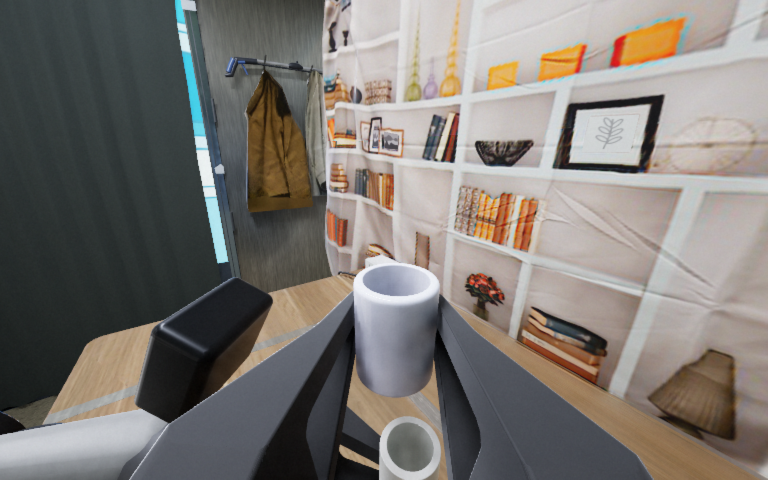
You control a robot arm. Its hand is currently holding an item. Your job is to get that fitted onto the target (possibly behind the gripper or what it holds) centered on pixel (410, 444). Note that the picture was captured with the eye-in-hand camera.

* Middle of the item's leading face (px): (394, 365)
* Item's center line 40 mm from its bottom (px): (396, 283)
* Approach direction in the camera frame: [-0.01, 0.95, 0.30]
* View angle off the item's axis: 46.1°
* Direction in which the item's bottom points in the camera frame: [-0.01, 0.95, 0.31]

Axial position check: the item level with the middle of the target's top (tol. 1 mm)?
No
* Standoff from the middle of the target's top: 29 mm
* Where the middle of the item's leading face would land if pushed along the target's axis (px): (392, 415)
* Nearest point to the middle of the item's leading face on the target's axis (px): (413, 390)

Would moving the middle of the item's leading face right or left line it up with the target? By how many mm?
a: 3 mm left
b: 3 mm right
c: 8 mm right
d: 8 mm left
c

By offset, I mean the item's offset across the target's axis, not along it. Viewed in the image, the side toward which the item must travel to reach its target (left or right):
Right

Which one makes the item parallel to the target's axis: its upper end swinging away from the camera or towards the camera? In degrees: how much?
Away, 0.9°

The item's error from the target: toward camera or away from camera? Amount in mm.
Away from camera, 12 mm.
